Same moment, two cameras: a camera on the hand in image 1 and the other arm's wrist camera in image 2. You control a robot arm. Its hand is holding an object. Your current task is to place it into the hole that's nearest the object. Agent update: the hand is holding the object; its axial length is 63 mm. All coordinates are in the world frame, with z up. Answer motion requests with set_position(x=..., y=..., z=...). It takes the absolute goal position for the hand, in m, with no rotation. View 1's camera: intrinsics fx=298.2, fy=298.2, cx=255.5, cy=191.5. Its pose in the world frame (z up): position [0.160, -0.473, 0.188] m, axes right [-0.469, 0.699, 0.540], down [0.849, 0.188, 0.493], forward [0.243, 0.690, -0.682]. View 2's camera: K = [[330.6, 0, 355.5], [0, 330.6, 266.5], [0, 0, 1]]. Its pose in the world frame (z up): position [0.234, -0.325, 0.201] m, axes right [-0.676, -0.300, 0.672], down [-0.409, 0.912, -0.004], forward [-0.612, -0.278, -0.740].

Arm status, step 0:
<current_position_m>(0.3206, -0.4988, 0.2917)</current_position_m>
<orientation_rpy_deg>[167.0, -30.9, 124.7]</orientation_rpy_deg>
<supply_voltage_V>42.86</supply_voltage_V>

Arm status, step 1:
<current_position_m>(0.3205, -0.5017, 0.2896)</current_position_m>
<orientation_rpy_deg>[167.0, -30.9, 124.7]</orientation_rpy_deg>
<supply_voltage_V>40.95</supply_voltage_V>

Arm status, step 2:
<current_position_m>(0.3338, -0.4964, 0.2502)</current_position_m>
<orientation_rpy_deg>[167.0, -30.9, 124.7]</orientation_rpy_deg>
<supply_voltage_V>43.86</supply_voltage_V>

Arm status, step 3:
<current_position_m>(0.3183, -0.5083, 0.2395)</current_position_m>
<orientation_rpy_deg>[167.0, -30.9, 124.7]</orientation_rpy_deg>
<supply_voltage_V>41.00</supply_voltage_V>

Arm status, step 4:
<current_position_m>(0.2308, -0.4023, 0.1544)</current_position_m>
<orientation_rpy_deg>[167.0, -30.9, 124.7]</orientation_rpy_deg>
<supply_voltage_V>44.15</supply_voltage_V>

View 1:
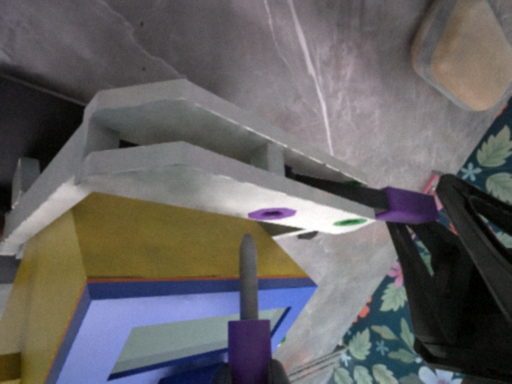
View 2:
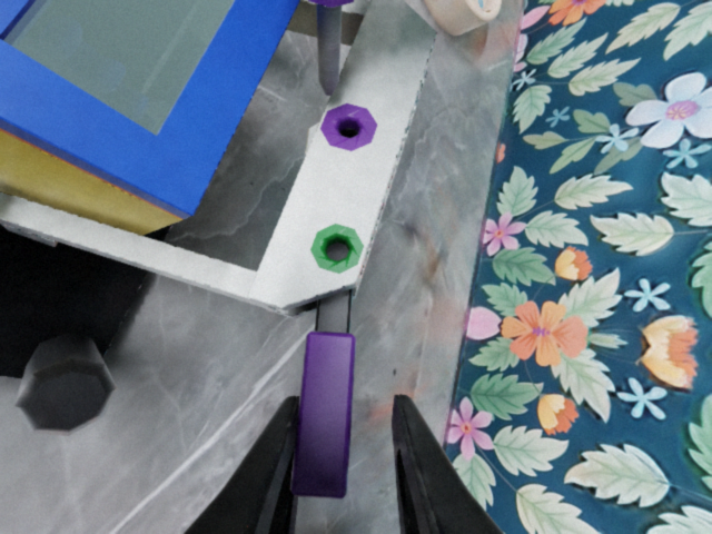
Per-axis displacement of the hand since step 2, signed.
(-0.1030, 0.0941, -0.0958)

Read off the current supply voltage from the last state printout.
44.15 V

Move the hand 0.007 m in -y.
set_position(x=0.2308, y=-0.4093, z=0.1544)

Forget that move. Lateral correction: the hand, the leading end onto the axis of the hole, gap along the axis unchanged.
set_position(x=0.2251, y=-0.3974, z=0.1600)
